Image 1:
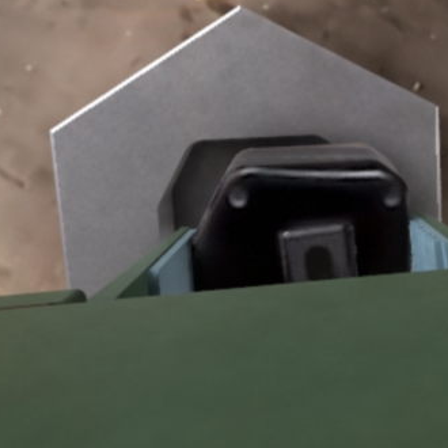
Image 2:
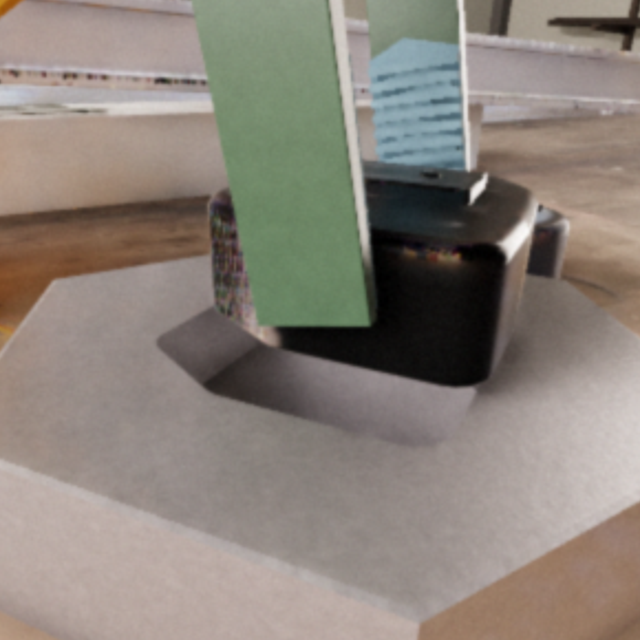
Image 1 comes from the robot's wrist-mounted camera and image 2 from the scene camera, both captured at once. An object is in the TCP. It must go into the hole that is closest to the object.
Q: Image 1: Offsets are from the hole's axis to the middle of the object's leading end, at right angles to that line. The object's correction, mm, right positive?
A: -18.4 mm
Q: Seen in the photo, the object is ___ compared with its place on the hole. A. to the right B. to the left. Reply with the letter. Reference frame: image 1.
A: A
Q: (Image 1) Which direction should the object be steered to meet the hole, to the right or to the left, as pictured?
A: It should be steered to the left.
